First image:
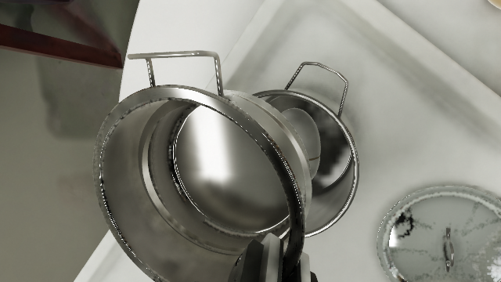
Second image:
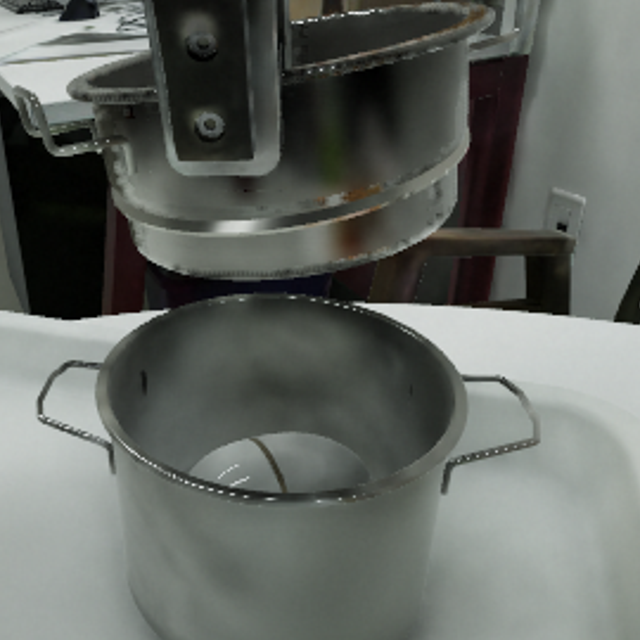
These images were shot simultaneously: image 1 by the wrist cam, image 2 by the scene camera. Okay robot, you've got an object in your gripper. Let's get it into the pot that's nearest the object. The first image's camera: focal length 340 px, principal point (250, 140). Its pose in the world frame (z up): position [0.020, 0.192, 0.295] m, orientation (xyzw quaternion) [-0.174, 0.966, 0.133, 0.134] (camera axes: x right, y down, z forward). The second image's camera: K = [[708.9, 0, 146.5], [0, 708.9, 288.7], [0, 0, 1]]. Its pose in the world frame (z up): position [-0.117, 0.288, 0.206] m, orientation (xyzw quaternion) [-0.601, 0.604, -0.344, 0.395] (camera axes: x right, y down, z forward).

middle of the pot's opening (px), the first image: (278, 168)
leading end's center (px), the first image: (234, 167)
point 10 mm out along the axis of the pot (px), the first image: (274, 172)
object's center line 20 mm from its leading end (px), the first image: (217, 183)
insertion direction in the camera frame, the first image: [0.31, -0.21, 0.93]
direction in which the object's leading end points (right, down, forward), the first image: [0.38, -0.30, 0.87]
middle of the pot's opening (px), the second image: (273, 373)
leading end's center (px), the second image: (287, 219)
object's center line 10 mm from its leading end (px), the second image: (283, 183)
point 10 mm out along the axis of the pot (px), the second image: (274, 342)
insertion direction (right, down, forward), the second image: [0.06, 0.89, 0.45]
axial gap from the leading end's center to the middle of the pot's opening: 37.5 mm
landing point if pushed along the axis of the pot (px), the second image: (284, 340)
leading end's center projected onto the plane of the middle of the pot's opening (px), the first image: (255, 150)
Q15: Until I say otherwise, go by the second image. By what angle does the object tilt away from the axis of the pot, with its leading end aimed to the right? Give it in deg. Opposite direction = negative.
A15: 7
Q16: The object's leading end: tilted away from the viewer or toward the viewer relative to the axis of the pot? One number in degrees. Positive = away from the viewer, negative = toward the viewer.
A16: -2
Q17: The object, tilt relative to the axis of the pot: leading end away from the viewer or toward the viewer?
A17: toward
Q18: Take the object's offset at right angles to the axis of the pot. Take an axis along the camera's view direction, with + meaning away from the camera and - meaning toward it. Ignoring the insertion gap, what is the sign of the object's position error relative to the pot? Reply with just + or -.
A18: +
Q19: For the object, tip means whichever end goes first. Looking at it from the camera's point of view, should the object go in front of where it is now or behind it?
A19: front
